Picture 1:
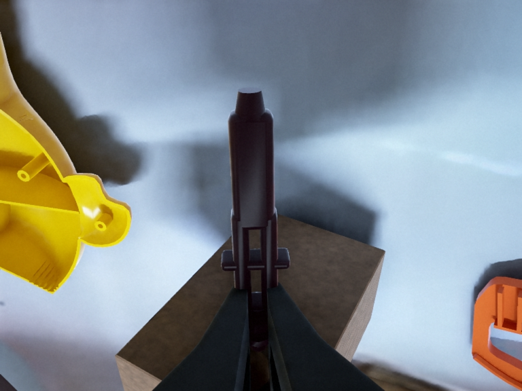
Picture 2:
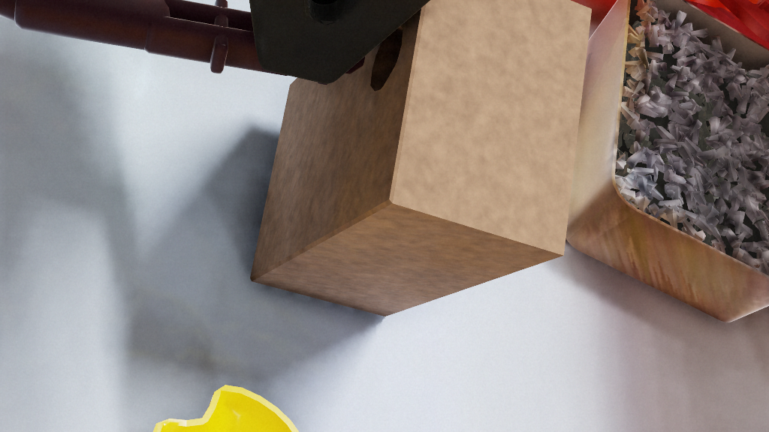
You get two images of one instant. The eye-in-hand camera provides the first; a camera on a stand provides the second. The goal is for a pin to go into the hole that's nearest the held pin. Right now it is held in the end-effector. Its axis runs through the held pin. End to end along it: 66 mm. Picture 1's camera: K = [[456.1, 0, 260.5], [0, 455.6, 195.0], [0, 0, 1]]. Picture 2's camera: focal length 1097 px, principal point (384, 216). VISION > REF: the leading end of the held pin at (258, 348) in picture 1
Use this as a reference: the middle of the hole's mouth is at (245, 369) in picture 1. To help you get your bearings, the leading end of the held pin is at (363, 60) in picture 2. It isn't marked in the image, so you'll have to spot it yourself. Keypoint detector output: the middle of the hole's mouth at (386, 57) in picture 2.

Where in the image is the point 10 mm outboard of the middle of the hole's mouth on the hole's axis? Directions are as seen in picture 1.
(245, 344)
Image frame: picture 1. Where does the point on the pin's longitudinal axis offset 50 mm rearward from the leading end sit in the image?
(252, 166)
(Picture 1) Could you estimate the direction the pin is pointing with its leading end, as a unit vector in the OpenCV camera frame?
[0.02, 0.91, 0.42]
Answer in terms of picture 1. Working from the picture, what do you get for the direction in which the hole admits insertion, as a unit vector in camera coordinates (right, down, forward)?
[-0.01, 0.82, 0.57]
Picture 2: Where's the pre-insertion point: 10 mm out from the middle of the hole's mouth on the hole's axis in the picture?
(336, 39)
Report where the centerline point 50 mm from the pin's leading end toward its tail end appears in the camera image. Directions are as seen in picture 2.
(88, 12)
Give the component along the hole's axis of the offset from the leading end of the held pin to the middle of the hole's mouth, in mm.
2.5 mm
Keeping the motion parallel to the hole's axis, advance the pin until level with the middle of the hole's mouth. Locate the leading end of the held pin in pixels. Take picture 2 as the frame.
(375, 64)
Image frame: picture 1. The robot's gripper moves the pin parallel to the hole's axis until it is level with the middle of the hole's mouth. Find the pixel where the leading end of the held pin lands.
(258, 354)
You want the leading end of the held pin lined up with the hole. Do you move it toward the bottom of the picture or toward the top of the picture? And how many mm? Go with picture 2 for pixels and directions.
Up, 1.8 mm
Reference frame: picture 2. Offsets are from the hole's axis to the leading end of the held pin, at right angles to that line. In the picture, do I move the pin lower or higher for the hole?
Move it higher in the picture.
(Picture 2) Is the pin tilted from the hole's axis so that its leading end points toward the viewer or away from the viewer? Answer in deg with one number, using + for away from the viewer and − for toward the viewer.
-4
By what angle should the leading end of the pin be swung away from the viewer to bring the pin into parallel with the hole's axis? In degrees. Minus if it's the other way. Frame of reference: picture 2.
4
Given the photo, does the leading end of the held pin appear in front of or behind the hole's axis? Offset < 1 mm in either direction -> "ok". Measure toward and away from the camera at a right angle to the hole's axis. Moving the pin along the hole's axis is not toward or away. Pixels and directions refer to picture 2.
Behind
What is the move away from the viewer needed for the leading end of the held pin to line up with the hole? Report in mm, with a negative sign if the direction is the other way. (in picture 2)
-5.0
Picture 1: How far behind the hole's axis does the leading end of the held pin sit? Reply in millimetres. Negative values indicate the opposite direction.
4.2
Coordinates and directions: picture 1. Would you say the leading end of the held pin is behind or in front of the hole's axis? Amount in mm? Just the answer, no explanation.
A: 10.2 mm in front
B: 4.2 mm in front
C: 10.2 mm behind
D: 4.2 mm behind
D
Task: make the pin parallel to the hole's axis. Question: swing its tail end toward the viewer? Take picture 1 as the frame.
Yes
